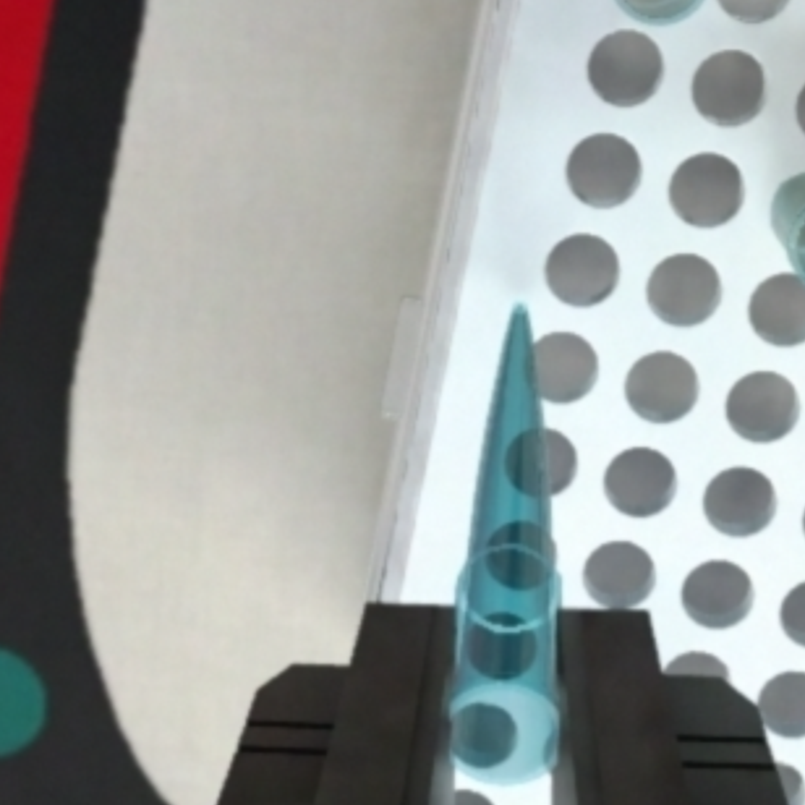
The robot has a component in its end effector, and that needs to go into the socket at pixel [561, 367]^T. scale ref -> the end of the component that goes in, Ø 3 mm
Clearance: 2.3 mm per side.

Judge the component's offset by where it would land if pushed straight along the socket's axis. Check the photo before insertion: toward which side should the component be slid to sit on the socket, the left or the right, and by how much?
The right, 4.4 mm
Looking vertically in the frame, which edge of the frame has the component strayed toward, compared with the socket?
The top edge
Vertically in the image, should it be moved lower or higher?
Lower
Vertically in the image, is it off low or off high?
High
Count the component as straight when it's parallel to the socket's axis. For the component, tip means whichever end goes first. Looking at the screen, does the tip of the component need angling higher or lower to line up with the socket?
Lower
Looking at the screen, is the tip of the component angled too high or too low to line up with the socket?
Too high
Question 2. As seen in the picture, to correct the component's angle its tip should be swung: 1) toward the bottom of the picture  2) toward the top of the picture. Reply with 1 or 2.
1
